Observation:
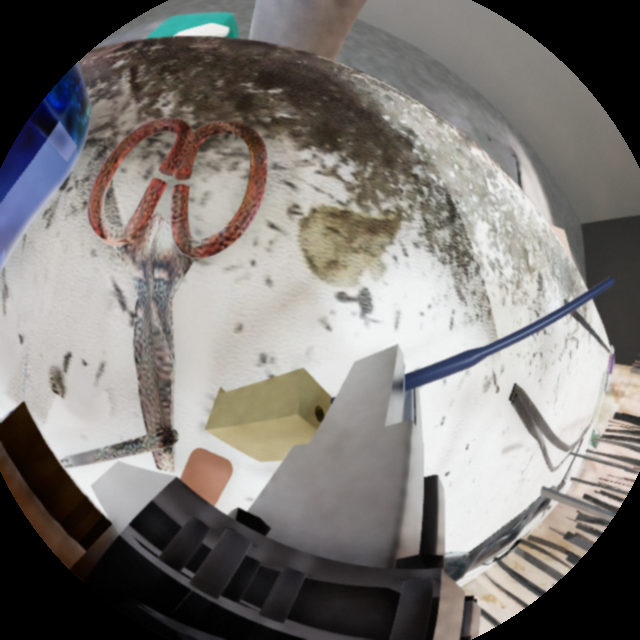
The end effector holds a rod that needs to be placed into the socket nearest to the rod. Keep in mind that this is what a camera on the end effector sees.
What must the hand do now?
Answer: Swing the rod's rear end 7 degrees to the far side, pivoting on its leading end. Shift the rod 2 mm toward the bottom of the picture and 2 mm to the near side. Then slide it straight in.
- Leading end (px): [334, 404]
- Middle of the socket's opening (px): [319, 414]
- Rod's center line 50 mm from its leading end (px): [482, 352]
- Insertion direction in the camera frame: [-0.86, 0.36, 0.36]
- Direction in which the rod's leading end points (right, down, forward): [-0.80, 0.39, 0.45]
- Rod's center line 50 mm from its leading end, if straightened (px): [480, 354]
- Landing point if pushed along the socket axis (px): [321, 407]
